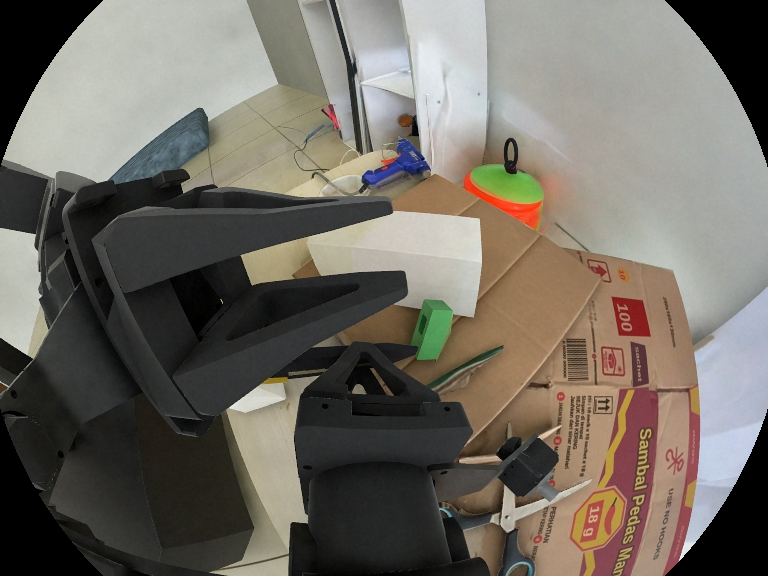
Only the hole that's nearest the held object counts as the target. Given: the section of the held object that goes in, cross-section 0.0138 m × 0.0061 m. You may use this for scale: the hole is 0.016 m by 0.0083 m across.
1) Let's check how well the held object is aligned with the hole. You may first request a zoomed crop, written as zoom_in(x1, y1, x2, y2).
zoom_in(360, 280, 470, 390)
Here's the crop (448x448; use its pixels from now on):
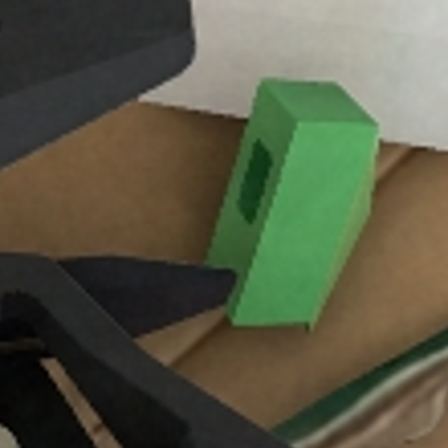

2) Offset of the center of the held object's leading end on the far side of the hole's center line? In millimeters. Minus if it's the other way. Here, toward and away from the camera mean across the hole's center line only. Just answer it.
-1

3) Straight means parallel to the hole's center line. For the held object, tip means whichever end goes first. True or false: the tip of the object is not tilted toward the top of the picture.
False

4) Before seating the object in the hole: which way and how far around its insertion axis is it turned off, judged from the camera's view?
clockwise 11°

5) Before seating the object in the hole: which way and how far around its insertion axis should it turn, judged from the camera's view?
counterclockwise 11°
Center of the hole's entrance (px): [254, 182]
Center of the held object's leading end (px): [232, 286]
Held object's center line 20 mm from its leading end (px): [138, 299]
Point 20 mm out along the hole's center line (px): [160, 179]
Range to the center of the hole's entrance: 22.2 cm
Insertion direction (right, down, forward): [0.94, 0.08, 0.33]

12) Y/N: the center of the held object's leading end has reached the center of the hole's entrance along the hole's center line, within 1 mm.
No
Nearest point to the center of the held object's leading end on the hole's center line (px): [232, 181]
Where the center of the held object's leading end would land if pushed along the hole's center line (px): [254, 285]
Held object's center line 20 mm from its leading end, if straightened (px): [135, 286]
